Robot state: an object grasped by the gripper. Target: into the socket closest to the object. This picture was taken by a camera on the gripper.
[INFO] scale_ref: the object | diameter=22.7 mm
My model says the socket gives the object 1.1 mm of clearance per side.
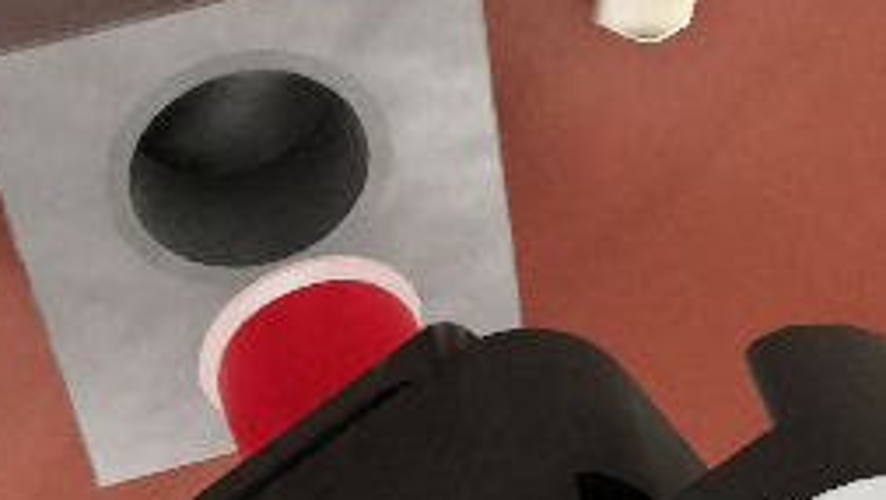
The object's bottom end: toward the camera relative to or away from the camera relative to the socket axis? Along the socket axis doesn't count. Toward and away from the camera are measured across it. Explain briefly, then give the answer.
Leading end at [308, 338], socket at [250, 172]
Gap along the axis ≈ 18.3 mm
Pushed straight in, it lands at [273, 224]
Its miss has a component of 56.9 px away from the camera
Scale that way ≈ 7.59 px/mm
Offset = 56.9 / 7.59 = 7.5 mm
Final answer: Away
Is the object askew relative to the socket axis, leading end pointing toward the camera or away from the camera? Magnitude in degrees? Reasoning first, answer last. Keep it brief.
If it were straight, the object would be seen about 43° from end-on
It's seen about 50° from end-on
Its rear end leans 50 - 43 = 7° away from the camera, so its leading end points toward the camera
Final answer: Toward, 7°
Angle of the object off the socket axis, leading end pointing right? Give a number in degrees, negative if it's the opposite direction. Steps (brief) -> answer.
Leading end at [308, 338]
10 mm back along its center line: [341, 413]
If it were straight, that would be at [330, 407]
The difference has a component of 9.2 px right
At about 10.61 px/mm, that's 9.2 / 10.61 = 0.9 mm
Its rear end leans asin(0.9 / 10) = 5° that way, so its leading end points left
Final answer: -5
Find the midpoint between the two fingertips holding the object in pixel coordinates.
[355, 477]
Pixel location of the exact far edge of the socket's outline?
[277, 261]
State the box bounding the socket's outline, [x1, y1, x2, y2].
[128, 70, 369, 267]
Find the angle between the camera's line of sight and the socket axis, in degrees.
38°
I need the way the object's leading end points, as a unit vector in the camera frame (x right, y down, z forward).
[-0.34, -0.70, 0.63]
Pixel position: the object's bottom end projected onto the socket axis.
[284, 285]
